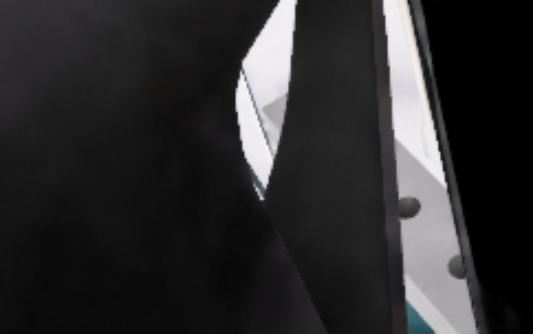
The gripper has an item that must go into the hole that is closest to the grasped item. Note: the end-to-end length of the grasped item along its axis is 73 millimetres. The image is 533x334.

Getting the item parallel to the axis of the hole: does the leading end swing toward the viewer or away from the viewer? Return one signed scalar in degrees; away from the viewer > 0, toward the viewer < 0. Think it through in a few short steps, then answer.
If it were straight, the item would be seen about 39° from end-on
It's seen about 32° from end-on
Its tail end leans 39 - 32 = 7° toward the viewer, so its leading end points away from the viewer
Answer: -7

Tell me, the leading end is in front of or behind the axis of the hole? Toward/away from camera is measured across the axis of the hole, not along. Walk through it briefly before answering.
Leading end at (439,158), hole at (462,266)
Gap along the axis ≈ 40.2 mm
Pushed straight in, it lands at (464,277)
Its miss has a component of 11.0 px toward the viewer
Scale that way ≈ 4.11 px/mm
Offset = 11.0 / 4.11 = 2.7 mm
Answer: In front
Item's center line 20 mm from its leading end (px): (424,88)
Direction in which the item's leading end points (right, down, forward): [0.09, 0.48, 0.87]
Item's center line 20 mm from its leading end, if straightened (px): (422,76)
